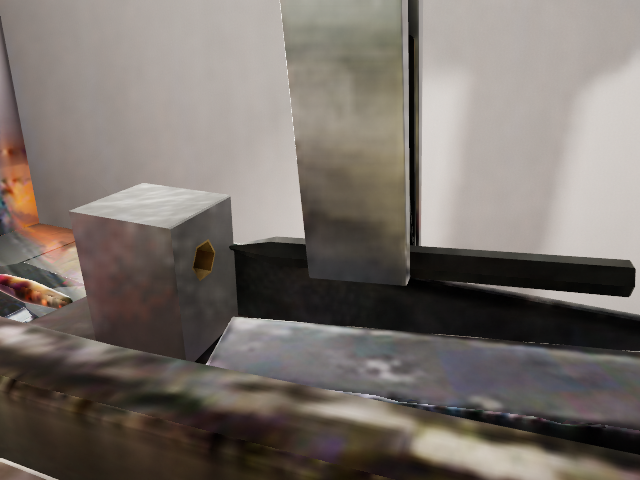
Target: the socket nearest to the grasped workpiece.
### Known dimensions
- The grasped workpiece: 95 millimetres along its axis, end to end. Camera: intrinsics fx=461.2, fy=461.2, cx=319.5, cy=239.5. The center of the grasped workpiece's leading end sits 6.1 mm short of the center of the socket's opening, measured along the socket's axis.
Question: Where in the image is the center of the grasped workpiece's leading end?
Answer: (229, 247)

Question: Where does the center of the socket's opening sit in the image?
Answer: (204, 260)

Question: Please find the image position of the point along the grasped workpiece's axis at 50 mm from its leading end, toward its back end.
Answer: (410, 261)

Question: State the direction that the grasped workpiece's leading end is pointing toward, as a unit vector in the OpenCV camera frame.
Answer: [-0.94, -0.06, 0.34]

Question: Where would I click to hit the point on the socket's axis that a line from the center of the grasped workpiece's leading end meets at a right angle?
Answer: (223, 263)

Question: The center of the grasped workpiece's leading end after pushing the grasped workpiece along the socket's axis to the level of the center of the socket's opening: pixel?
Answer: (210, 243)

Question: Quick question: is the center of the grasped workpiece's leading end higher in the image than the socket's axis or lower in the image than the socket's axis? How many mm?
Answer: Higher, 4.8 mm

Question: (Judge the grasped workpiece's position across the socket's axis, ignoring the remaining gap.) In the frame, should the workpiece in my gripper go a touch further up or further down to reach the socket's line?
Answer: down

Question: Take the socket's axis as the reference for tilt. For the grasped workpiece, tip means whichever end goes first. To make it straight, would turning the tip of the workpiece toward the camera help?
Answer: Yes

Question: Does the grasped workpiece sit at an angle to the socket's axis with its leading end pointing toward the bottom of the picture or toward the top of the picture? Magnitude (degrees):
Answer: Down, 5.0°

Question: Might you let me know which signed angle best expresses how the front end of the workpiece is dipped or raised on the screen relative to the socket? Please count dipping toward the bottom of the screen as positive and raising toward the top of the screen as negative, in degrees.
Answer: +5.0°

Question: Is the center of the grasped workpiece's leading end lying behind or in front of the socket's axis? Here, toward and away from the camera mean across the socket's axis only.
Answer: Behind

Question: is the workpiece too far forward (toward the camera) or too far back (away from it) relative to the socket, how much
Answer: too far back, 1.7 mm

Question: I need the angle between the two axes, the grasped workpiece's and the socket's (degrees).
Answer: 5.4°
